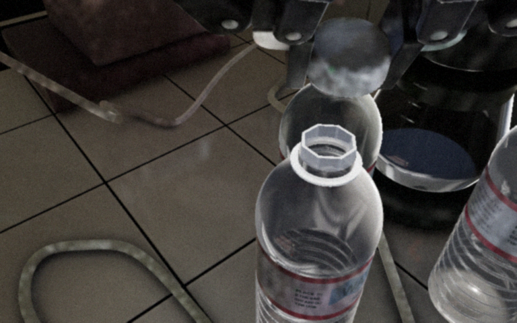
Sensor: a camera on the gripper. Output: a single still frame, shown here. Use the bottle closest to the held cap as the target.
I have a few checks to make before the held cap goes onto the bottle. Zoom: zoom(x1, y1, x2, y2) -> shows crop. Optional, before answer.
zoom(240, 10, 440, 210)
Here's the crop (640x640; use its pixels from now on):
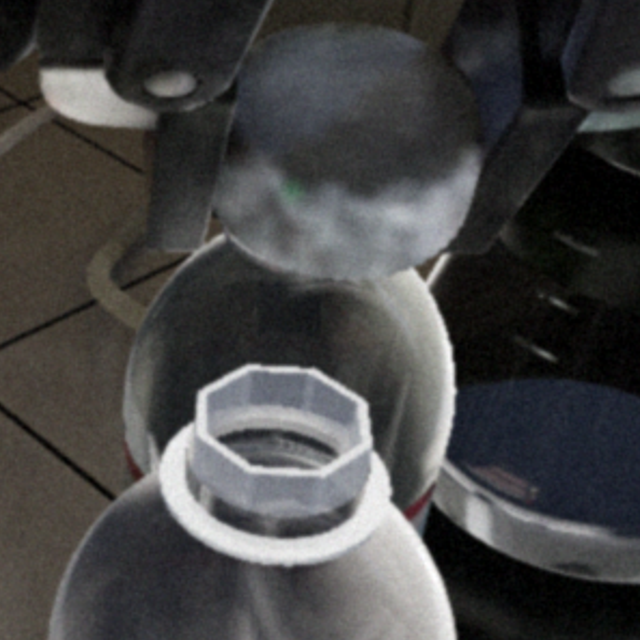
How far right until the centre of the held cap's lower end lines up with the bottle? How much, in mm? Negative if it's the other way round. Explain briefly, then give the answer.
Lower end at (334, 183), bottle at (283, 417)
Gap along the axis ≈ 36.5 mm
Pushed straight on, it lands at (294, 428)
Its miss has a component of 13.2 px right
Scale that way ≈ 7.63 px/mm
Offset = 13.2 / 7.63 = 1.7 mm
=> -1.7
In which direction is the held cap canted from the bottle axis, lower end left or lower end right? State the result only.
Left
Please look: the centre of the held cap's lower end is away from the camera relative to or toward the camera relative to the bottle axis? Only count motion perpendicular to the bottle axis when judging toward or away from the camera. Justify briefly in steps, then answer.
Lower end at (334, 183), bottle at (283, 417)
Gap along the axis ≈ 36.5 mm
Pushed straight on, it lands at (294, 428)
Its miss has a component of 9.2 px toward the camera
Scale that way ≈ 4.78 px/mm
Offset = 9.2 / 4.78 = 1.9 mm
=> Toward
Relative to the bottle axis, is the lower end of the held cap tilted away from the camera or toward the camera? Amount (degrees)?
Away, 14 degrees
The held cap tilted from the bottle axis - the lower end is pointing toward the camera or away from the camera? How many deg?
Away, 14 degrees
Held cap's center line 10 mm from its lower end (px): (350, 114)
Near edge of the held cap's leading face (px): (317, 280)
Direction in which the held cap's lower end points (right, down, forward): [0.00, 0.54, 0.84]
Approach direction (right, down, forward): [0.00, 0.74, 0.68]
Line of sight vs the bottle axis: 51 degrees
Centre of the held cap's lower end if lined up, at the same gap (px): (320, 172)
